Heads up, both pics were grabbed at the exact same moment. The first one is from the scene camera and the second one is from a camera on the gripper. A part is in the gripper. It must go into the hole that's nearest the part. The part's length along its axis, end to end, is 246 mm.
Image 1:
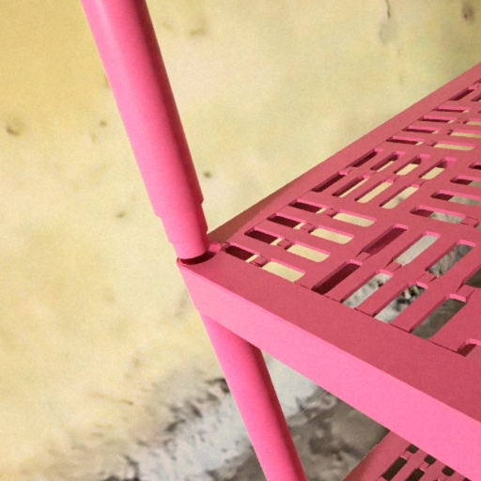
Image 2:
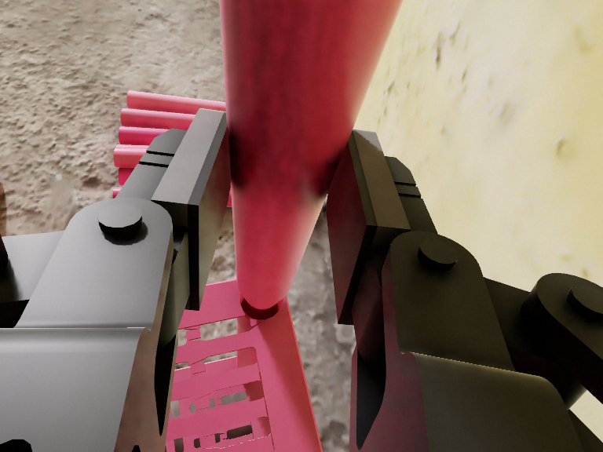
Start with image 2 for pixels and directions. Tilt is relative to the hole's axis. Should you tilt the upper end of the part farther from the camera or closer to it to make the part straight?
farther

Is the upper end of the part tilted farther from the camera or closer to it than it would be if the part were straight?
closer

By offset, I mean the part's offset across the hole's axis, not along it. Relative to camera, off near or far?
Far

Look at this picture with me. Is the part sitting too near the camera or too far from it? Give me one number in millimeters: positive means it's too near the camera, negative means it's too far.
-2.8 mm

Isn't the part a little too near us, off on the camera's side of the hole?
No
